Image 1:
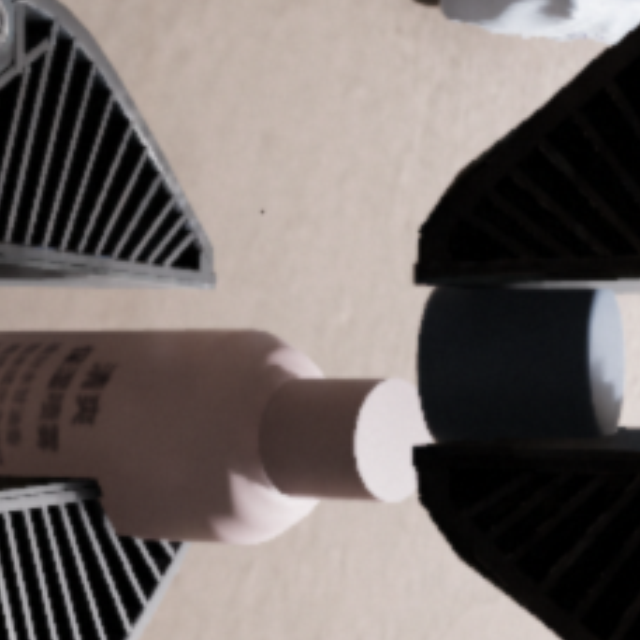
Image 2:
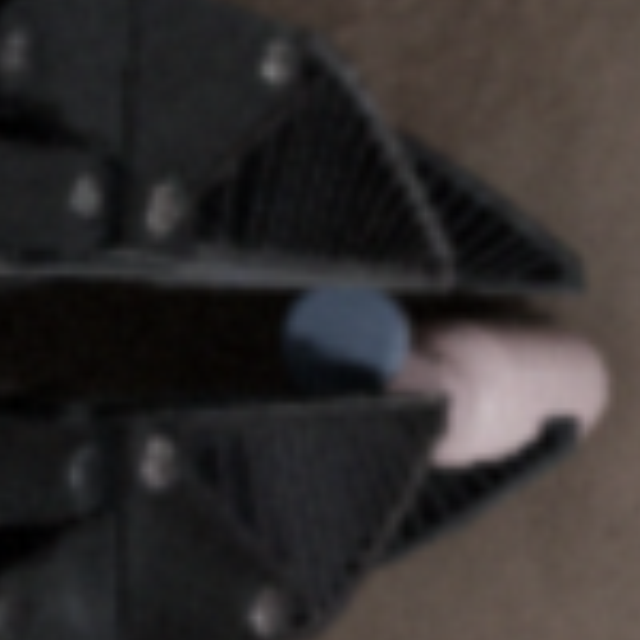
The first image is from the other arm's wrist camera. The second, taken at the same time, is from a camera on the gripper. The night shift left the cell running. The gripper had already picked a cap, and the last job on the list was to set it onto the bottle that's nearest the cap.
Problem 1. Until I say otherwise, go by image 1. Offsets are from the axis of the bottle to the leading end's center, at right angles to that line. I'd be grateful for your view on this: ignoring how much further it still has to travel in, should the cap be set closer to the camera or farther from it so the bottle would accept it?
farther
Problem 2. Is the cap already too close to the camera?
Yes
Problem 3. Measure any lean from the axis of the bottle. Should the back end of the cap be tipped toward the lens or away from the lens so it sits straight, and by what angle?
Toward the lens, 17.4°
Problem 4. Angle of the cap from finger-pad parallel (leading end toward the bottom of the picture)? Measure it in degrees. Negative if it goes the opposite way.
-0.1
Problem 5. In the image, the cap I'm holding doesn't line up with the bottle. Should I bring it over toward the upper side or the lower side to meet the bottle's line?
lower
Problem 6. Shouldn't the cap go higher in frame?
No
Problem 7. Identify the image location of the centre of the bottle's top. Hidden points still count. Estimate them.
[395, 440]
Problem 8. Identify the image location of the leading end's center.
[441, 364]
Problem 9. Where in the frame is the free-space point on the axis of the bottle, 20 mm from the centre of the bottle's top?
[580, 444]
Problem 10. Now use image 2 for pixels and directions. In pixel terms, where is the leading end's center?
[352, 341]
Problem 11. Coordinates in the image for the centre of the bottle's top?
[404, 395]
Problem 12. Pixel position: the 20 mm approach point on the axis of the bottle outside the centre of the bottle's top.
[345, 399]
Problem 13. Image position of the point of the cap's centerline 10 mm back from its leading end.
[343, 340]
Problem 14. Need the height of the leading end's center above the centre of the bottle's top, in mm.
8
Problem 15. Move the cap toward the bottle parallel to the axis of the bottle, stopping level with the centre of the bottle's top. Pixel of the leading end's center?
[377, 341]
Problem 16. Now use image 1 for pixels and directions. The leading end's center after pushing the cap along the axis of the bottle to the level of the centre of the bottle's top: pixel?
[365, 364]
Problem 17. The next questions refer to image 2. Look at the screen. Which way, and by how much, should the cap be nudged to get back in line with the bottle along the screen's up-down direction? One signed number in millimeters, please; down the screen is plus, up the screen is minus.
+7 mm
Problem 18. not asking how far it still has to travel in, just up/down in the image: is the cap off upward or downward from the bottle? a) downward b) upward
b
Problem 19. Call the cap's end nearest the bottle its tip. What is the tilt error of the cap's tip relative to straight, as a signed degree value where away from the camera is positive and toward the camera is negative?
+17.4°
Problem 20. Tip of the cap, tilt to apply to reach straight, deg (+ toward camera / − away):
17.4°
